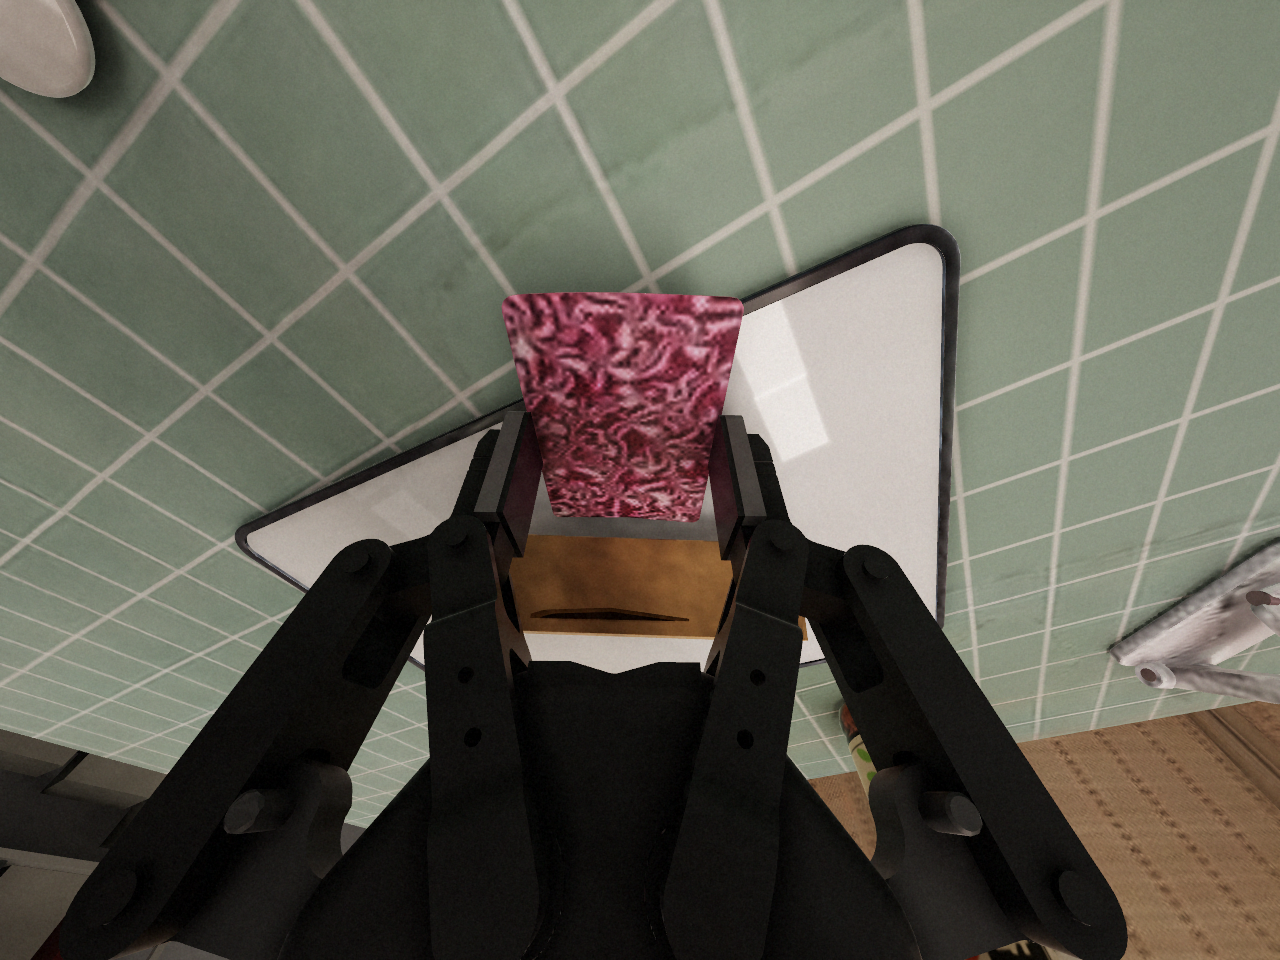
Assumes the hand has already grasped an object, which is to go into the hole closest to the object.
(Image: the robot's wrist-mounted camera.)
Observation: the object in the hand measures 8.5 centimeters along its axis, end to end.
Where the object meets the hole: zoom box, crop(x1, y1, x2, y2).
crop(380, 210, 850, 680)
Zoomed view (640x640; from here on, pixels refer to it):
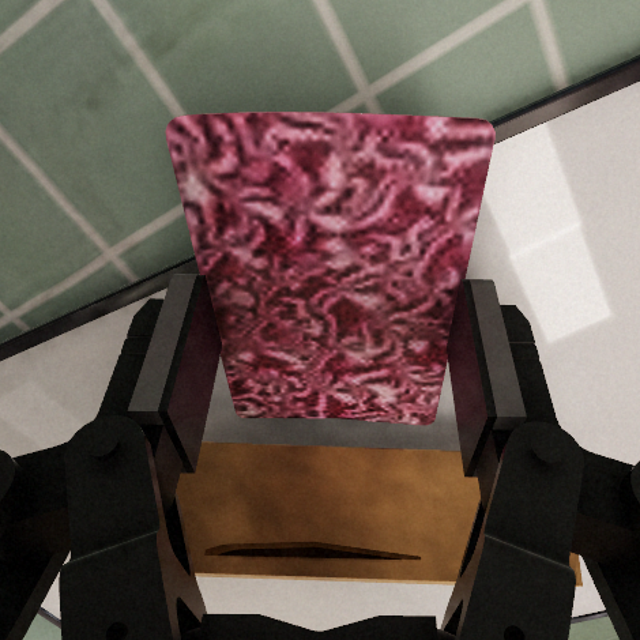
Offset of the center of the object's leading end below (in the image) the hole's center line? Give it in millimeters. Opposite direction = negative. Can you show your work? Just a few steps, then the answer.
Leading end at x=335, y=420, hole at x=313, y=549
Gap along the axis ≈ 5.9 mm
Pushed straight in, it lands at x=335, y=426
Its miss has a component of 122.8 px toward the top of the picture
Scale that way ≈ 3.55 px/mm
Offset = 122.8 / 3.55 = 34.6 mm
=> -34.6
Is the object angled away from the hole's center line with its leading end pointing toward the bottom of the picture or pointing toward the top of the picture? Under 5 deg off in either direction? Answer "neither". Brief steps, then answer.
Leading end at x=335, y=420
50 mm back along its center line: x=333, y=282
If it were straight, that would be at x=334, y=342
The difference has a component of 66.0 px toward the top of the picture
At about 4.2 px/mm, that's 66.0 / 4.2 = 15.7 mm
Its rear end leans asin(15.7 / 50) = 18° that way, so its leading end points toward the bottom of the picture
=> Down
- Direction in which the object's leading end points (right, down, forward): [-0.02, 0.67, 0.74]
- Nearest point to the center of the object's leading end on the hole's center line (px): x=312, y=547
